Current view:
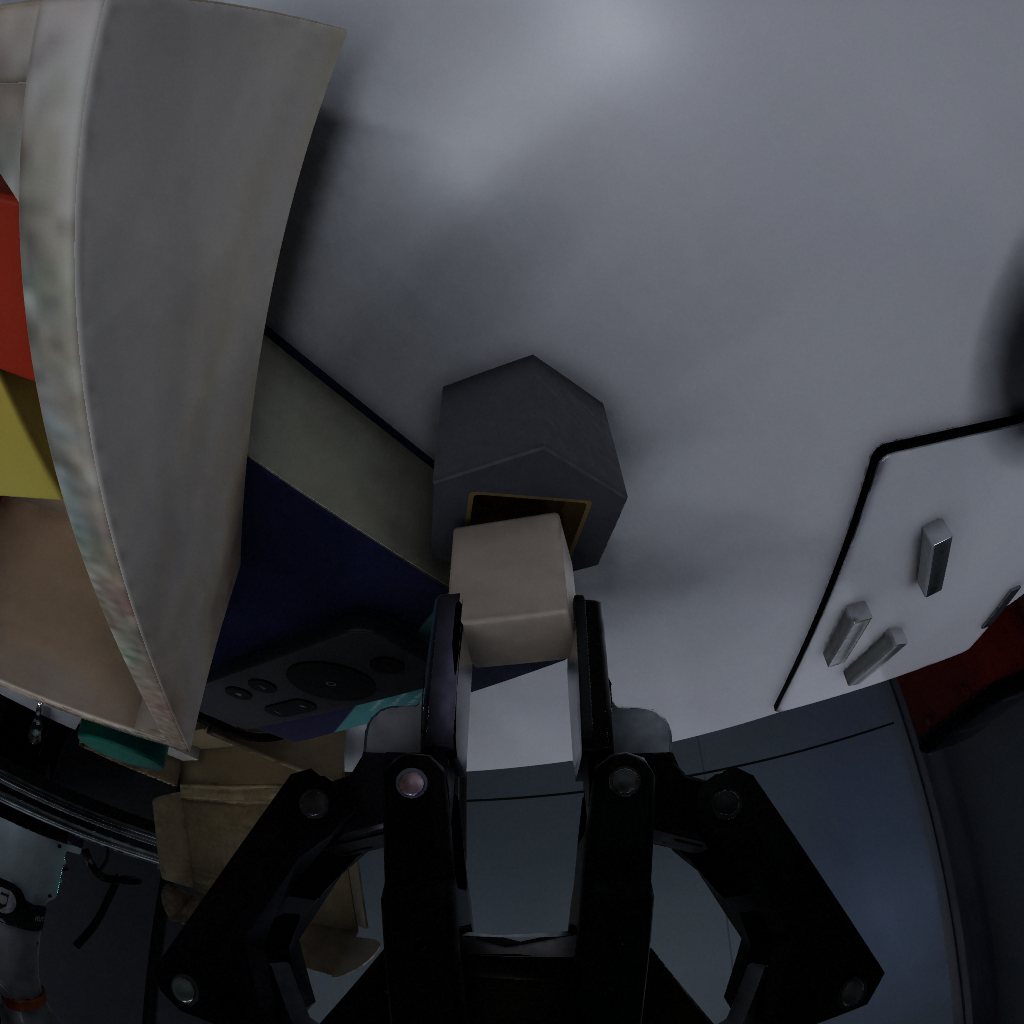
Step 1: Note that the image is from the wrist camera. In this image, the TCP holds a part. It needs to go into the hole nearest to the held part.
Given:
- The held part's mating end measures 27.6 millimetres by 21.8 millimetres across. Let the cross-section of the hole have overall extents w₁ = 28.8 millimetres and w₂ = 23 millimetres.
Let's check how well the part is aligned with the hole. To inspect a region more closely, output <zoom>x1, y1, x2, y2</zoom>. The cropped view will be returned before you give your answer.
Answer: <zoom>370, 400, 640, 670</zoom>
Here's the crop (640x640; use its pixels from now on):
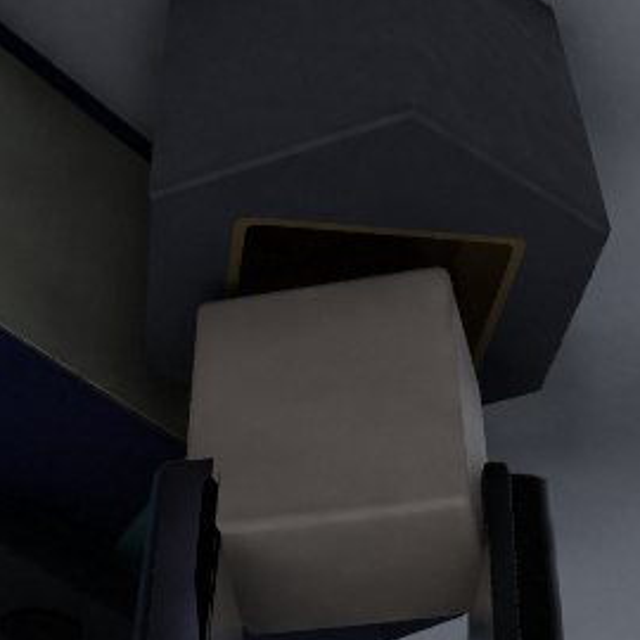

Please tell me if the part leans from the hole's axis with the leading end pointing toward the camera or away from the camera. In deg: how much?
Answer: Away, 1.0 deg

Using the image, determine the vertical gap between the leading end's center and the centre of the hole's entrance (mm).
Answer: 4.3 mm

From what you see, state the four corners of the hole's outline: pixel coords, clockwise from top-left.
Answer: [245, 223], [515, 244], [467, 375], [227, 359]

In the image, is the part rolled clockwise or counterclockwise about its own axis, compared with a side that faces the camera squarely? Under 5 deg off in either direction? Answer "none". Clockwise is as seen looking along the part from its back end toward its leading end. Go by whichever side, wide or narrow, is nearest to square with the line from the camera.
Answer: Counterclockwise

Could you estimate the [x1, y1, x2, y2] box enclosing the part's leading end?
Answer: [195, 260, 481, 418]

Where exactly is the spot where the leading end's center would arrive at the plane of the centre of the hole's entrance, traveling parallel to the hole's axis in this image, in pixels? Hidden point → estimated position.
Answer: [342, 315]

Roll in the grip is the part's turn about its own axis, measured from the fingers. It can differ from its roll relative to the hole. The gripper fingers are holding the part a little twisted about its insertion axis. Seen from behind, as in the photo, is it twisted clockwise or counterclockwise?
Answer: Counterclockwise

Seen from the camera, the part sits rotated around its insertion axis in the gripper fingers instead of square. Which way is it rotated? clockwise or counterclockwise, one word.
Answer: counterclockwise

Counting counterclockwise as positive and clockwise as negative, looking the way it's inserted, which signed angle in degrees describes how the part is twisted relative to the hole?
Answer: 22.8°

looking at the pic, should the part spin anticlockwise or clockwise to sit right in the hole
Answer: clockwise

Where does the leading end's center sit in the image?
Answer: [343, 345]

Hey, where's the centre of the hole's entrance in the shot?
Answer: [364, 305]

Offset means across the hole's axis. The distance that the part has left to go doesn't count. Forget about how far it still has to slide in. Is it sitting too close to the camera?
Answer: No

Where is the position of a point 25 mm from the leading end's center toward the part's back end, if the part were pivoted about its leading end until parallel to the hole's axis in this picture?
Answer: [353, 545]

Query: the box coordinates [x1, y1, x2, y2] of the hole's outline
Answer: [227, 223, 515, 375]

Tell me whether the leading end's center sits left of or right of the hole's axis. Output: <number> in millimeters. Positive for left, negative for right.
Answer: 2.6

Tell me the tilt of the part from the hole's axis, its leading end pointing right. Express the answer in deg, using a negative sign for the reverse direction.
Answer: 3.1

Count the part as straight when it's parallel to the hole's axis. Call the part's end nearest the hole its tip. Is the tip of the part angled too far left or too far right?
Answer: Too far right

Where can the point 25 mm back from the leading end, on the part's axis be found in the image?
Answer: [339, 543]

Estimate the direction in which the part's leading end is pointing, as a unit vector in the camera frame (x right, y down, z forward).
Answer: [0.02, -0.73, 0.68]
